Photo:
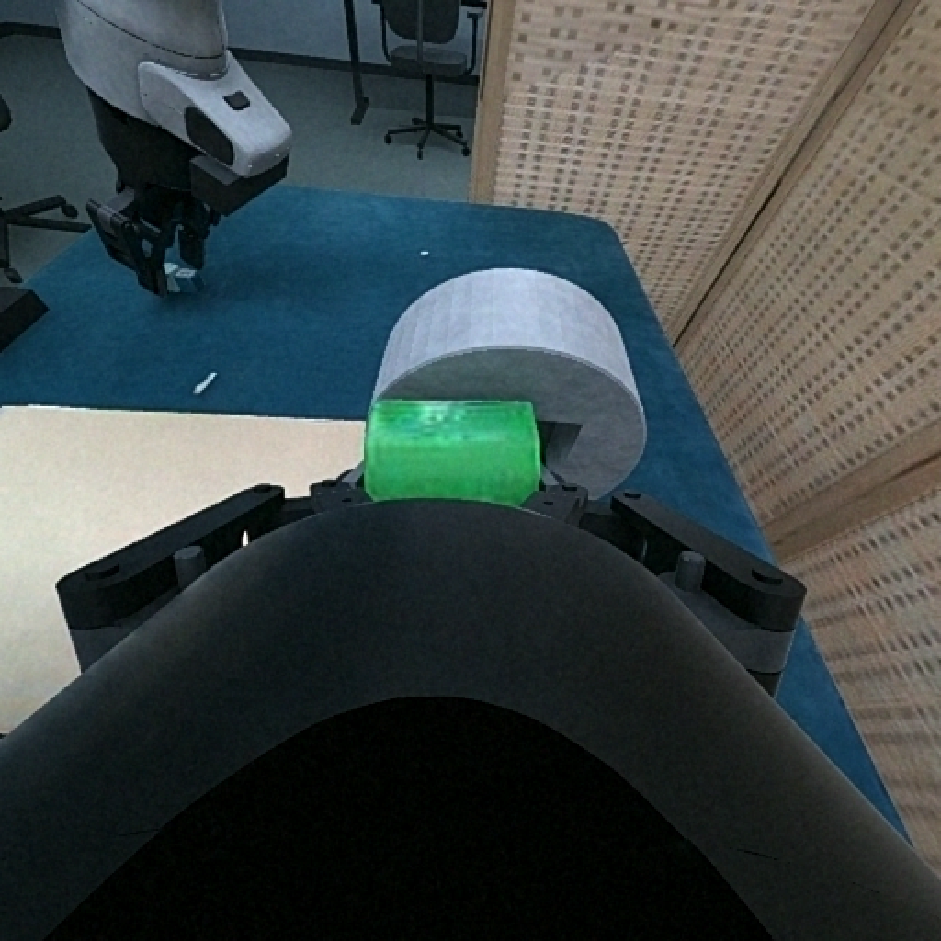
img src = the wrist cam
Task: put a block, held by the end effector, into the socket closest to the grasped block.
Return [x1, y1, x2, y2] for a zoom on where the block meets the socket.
[190, 180, 620, 610]
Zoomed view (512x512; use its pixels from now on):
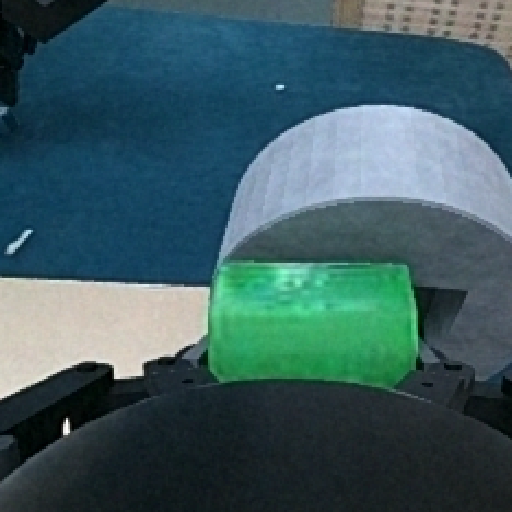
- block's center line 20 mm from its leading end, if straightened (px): (310, 372)
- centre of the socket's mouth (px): (371, 332)
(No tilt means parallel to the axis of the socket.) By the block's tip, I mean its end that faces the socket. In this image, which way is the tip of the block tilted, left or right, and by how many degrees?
Left, 4 degrees
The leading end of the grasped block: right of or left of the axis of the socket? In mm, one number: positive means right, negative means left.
-23
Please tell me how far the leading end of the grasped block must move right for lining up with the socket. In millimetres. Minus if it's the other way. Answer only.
23
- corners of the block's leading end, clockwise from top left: (219, 260), (407, 262), (387, 378), (241, 378)
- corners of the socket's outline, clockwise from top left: (297, 275), (468, 290), (427, 375), (295, 365)
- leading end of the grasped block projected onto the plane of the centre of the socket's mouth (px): (316, 306)
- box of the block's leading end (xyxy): [219, 260, 407, 378]
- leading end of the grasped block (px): (314, 327)
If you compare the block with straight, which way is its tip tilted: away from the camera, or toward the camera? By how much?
Away from the camera, 9 degrees
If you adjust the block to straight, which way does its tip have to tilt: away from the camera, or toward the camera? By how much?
Toward the camera, 9 degrees
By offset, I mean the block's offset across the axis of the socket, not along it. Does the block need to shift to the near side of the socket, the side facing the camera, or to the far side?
far
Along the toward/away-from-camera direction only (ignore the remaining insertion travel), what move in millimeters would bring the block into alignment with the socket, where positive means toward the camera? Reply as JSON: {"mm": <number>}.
{"mm": -16}
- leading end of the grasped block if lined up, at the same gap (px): (371, 352)
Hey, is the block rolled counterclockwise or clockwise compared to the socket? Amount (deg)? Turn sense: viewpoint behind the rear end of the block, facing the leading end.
counterclockwise, 3°
